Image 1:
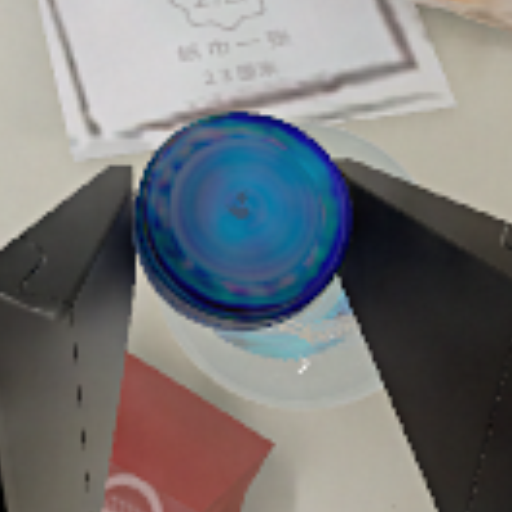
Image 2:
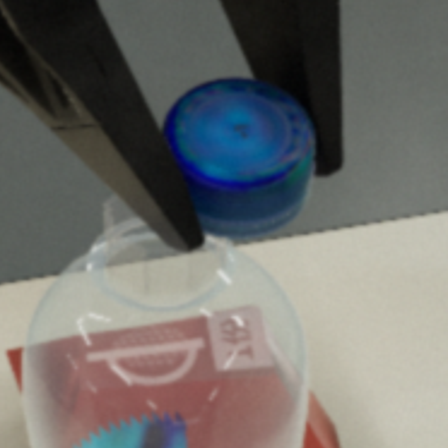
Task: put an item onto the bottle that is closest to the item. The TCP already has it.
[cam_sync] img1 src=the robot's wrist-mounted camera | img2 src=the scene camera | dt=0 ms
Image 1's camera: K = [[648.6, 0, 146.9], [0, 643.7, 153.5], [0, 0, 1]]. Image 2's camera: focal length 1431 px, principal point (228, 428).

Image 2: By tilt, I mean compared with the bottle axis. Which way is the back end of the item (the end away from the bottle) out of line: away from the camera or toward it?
Toward it
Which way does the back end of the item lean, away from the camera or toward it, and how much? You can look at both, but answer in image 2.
Toward the camera, 14 degrees.
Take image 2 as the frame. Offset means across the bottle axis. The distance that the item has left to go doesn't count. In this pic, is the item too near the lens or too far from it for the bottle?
Too far
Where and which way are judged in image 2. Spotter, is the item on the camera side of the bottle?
No
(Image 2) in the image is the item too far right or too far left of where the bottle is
too far right
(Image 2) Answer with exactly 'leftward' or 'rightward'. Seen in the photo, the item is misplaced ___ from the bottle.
rightward
